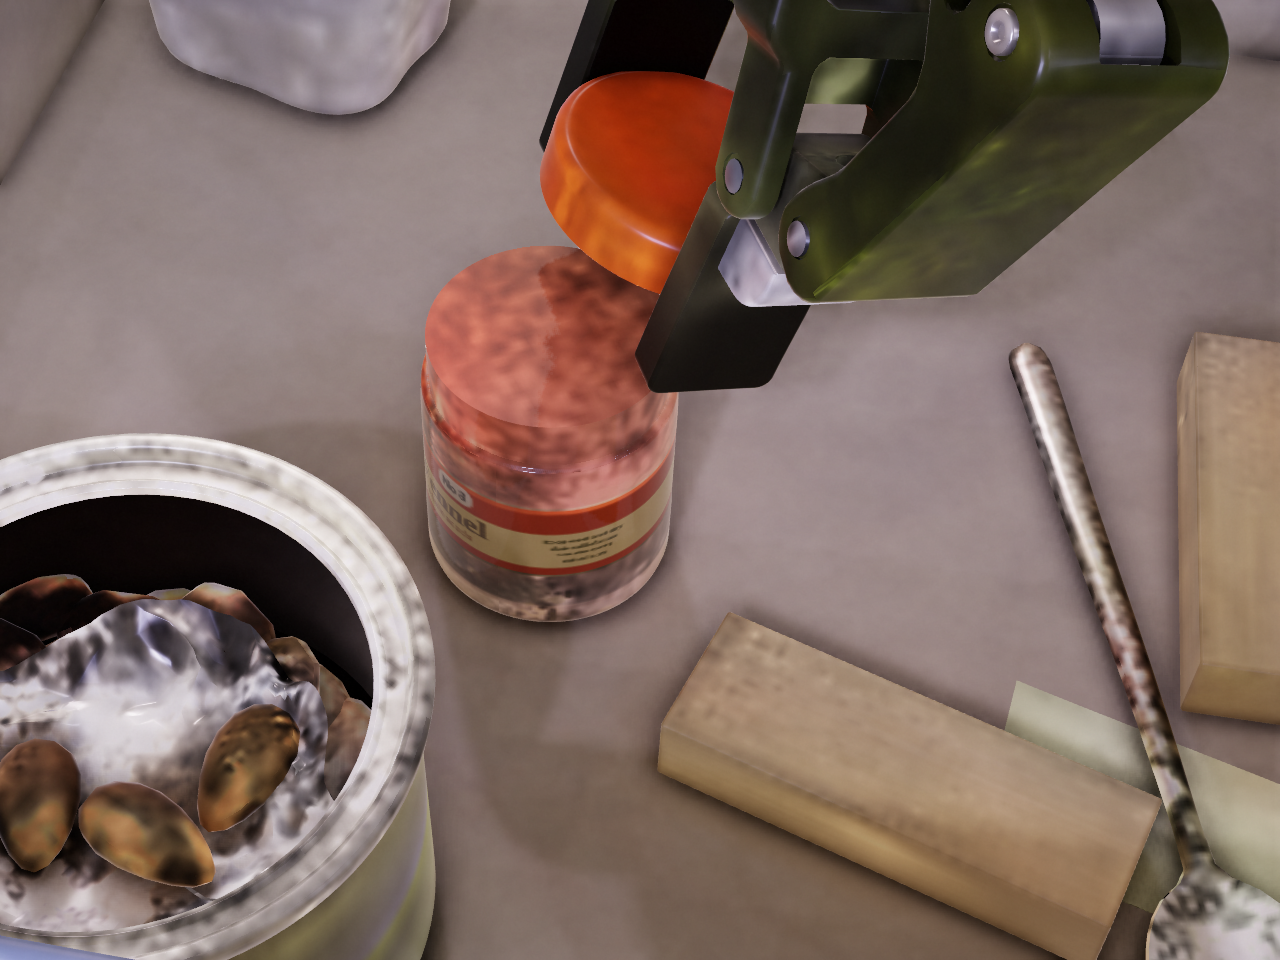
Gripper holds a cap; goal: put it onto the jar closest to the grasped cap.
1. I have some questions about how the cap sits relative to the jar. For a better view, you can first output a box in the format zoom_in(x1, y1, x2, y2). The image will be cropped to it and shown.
zoom_in(340, 10, 1060, 730)
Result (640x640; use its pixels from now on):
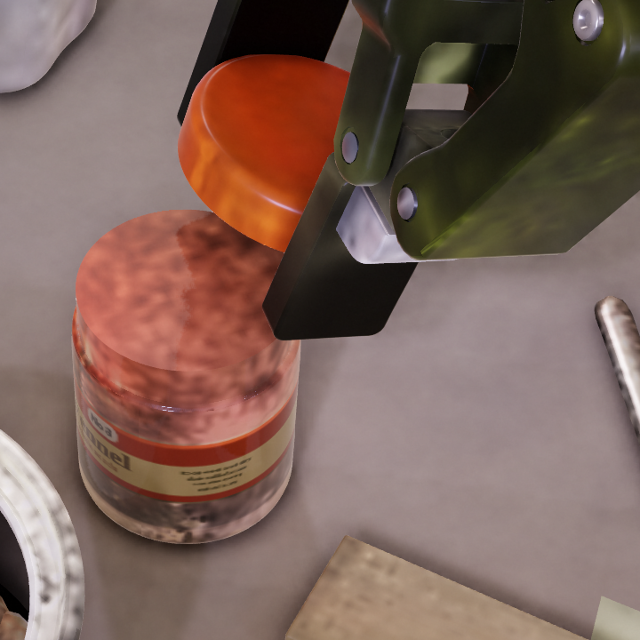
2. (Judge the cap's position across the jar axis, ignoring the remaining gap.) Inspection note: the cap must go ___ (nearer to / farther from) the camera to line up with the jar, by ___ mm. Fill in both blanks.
Nearer to, 7 mm
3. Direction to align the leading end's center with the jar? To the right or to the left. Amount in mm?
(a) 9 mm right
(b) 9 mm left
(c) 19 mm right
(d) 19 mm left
d
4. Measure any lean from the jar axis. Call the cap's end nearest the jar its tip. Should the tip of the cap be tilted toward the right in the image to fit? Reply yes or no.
yes
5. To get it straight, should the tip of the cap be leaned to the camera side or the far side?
Lean it 5° to the far side.
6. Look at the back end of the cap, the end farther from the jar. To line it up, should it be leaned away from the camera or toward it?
Toward it
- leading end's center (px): (297, 176)
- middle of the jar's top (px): (187, 286)
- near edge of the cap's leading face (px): (299, 260)
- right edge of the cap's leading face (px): (415, 206)
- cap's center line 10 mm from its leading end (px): (316, 132)
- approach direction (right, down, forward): [-0.04, 0.63, 0.78]
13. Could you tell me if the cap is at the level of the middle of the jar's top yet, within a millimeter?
no
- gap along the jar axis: 22 mm
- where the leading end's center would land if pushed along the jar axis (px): (291, 264)
